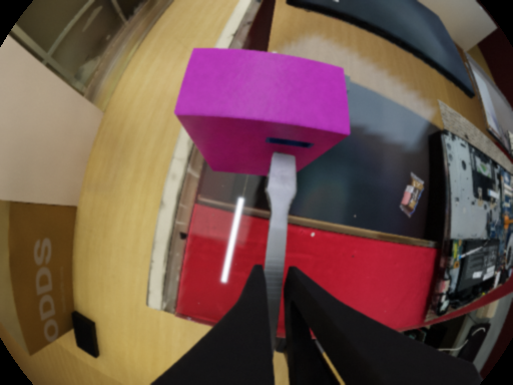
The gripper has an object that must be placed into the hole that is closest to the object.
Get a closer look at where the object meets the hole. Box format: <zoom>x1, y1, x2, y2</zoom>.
<zoom>220, 110, 350, 240</zoom>
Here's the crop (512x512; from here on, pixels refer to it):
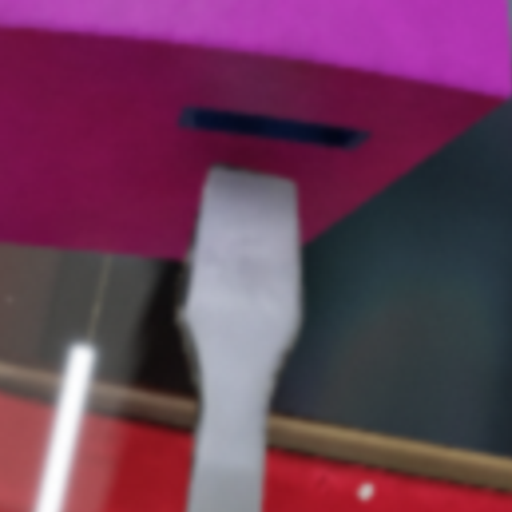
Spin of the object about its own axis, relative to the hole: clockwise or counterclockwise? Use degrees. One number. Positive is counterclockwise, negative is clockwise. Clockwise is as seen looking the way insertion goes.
2
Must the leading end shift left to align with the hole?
No
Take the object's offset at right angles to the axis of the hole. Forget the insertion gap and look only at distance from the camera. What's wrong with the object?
Too far from the camera.
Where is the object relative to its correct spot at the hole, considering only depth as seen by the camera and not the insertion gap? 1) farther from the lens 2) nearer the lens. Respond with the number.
1
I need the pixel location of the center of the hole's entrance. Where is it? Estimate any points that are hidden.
(274, 128)
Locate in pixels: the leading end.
(252, 166)
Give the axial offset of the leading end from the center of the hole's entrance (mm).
2 mm
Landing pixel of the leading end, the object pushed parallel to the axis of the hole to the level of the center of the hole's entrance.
(253, 147)
